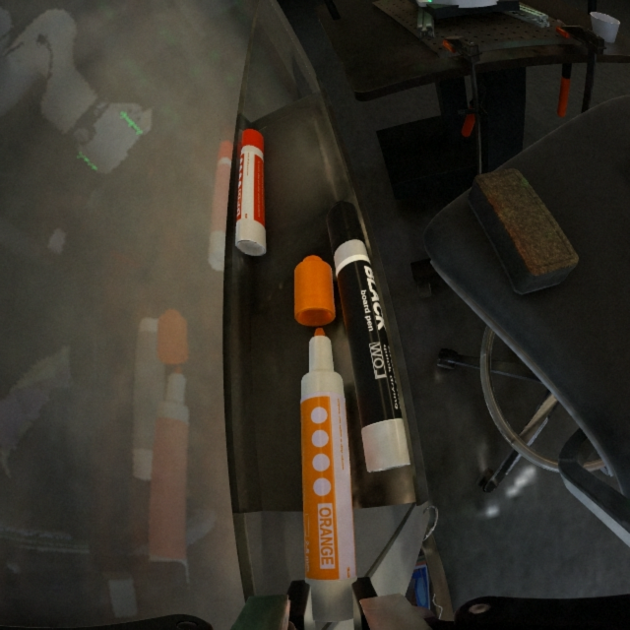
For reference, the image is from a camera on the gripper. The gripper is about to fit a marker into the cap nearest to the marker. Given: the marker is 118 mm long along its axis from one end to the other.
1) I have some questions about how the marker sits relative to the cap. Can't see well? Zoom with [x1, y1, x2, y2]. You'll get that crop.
[270, 280, 400, 410]
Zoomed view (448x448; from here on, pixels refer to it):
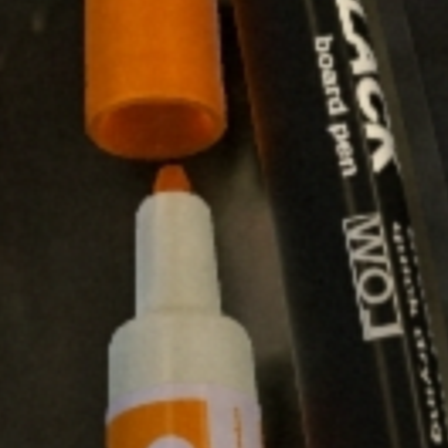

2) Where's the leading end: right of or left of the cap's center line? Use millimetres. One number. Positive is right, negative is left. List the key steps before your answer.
Leading end at (171, 168), cap at (155, 129)
Gap along the axis ≈ 3.2 mm
Pushed straight in, it lands at (170, 146)
Its miss has a component of 14.2 px right
Scale that way ≈ 7.76 px/mm
Offset = 14.2 / 7.76 = 1.8 mm
=> 1.8

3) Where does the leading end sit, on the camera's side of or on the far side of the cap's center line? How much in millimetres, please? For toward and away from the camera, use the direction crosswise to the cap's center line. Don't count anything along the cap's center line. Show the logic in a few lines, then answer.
Leading end at (171, 168), cap at (155, 129)
Gap along the axis ≈ 3.2 mm
Pushed straight in, it lands at (170, 146)
Its miss has a component of 17.3 px away from the camera
Scale that way ≈ 3.52 px/mm
Offset = 17.3 / 3.52 = 4.9 mm
=> 4.9 mm to the far side

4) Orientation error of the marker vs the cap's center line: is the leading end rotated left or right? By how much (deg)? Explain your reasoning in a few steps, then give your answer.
Leading end at (171, 168)
30 mm back along its center line: (178, 377)
If it were straight, that would be at (178, 393)
The difference has a component of 0.2 px left
At about 8.54 px/mm, that's 0.2 / 8.54 = 0.0 mm
Its back end leans asin(0.0 / 30) = 0° that way
=> 0 degrees

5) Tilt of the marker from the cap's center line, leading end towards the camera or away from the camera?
away

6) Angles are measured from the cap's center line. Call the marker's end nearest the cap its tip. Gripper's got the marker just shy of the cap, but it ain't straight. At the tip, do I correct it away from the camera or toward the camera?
Toward

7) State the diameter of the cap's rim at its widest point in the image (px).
109

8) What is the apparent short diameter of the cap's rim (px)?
51

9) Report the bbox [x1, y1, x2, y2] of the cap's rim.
[102, 103, 210, 153]

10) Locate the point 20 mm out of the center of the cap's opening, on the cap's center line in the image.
(159, 276)

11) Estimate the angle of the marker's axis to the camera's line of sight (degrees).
54

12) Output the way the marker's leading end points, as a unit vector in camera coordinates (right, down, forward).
[-0.02, -0.78, 0.62]

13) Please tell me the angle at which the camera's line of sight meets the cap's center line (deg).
62
